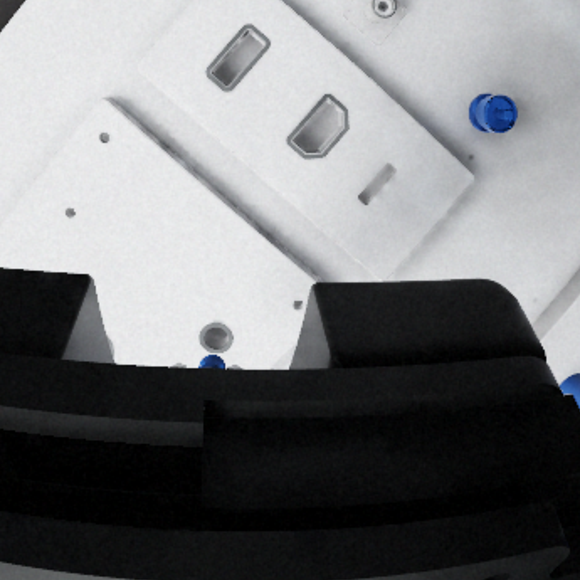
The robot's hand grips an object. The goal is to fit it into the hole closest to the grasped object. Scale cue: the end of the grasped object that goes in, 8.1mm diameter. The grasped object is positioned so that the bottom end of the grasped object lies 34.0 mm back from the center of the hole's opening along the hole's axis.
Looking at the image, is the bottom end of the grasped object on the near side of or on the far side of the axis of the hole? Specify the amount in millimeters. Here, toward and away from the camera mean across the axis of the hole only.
Near side, 5 mm
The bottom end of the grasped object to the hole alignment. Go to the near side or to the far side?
Far side
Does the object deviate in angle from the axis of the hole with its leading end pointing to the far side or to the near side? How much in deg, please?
Hard to tell from this view: probably between 25° to the near side and 20° to the far side. A closer look or another angle would help.
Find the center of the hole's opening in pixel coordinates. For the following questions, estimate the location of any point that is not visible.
(216, 338)
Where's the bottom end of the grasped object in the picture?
(212, 366)
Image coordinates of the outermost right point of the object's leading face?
(225, 368)
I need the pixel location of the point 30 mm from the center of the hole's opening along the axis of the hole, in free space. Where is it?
(209, 374)
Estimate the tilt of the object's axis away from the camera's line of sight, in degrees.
18°
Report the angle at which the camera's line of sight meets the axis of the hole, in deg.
23°
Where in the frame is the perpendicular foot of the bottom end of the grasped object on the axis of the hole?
(208, 380)
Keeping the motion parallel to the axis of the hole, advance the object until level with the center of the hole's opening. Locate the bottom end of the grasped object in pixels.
(219, 325)
